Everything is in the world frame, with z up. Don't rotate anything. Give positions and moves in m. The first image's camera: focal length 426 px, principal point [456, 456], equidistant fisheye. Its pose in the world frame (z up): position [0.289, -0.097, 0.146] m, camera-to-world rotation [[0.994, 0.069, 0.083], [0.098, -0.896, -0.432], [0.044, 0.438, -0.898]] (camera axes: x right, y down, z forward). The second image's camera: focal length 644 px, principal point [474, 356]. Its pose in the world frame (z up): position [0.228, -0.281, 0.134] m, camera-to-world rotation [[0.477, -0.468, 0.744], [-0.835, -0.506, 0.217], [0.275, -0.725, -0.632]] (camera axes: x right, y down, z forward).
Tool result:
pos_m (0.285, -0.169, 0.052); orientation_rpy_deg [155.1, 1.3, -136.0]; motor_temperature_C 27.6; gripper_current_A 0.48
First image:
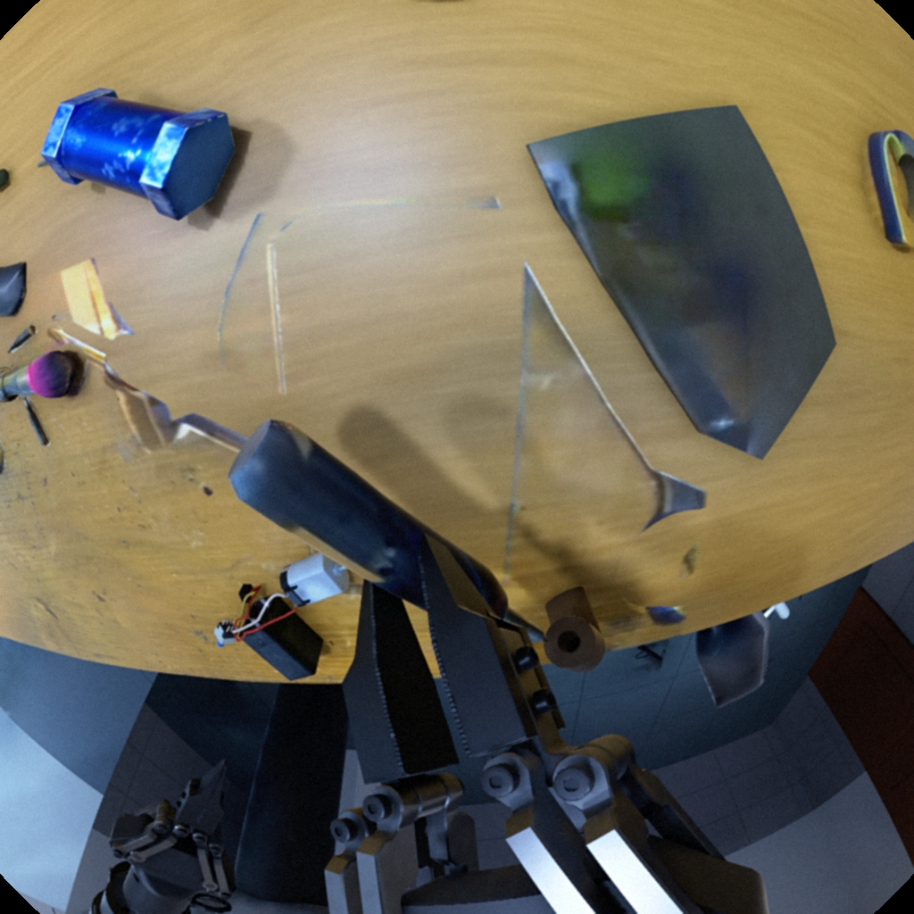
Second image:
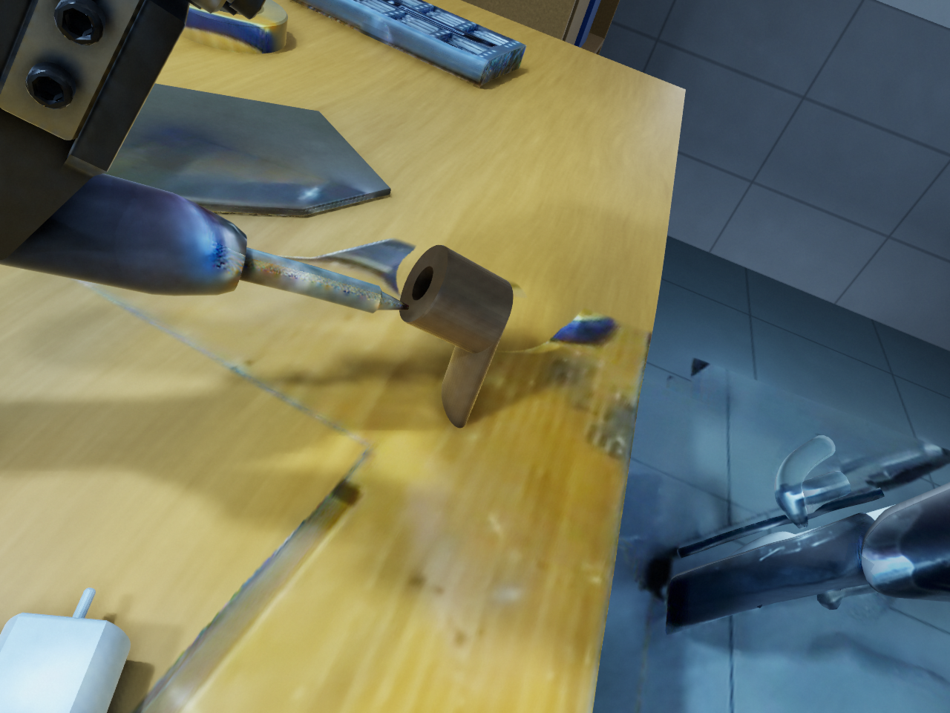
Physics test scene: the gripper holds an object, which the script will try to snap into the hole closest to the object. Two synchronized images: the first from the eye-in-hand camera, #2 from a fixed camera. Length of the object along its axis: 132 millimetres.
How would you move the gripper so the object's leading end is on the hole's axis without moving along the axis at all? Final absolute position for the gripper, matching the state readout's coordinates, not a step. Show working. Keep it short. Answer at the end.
Now at (0.285, -0.169, 0.052)
Move by (0.007, 0.004, 0.003)
x: 0.285 + 0.007 = 0.292
y: -0.169 + 0.004 = -0.165
z: 0.052 + 0.003 = 0.055
=> (0.292, -0.165, 0.055)

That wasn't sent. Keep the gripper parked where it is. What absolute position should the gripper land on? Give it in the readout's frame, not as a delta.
(0.285, -0.169, 0.052)
